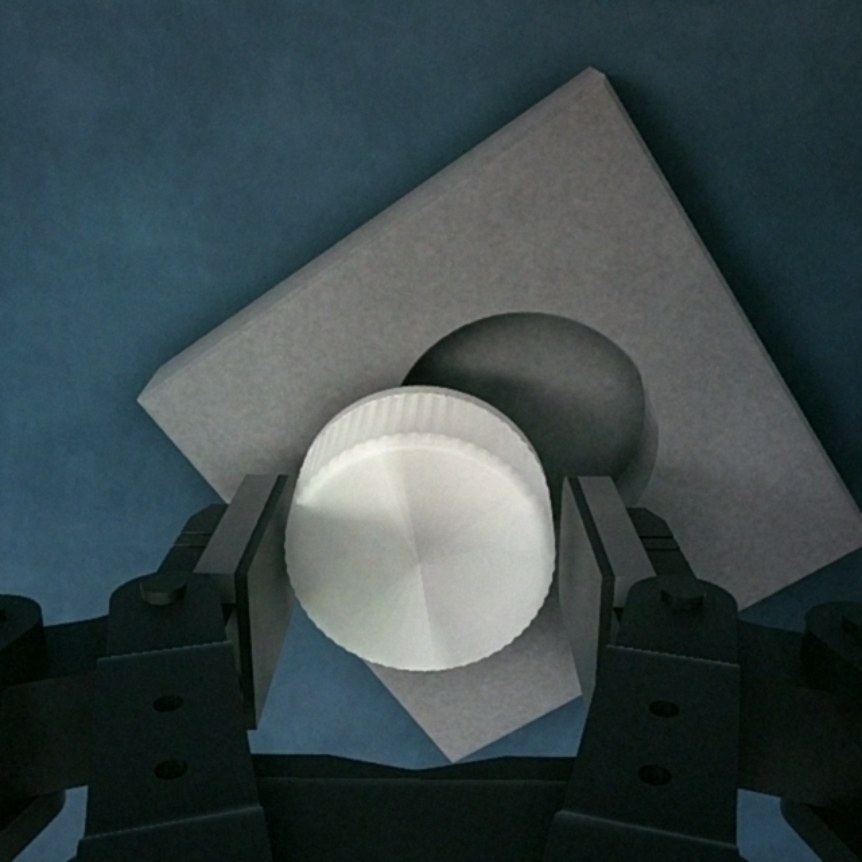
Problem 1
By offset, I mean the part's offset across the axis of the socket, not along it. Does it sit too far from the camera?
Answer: Yes.

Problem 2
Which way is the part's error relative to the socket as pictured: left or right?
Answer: Left
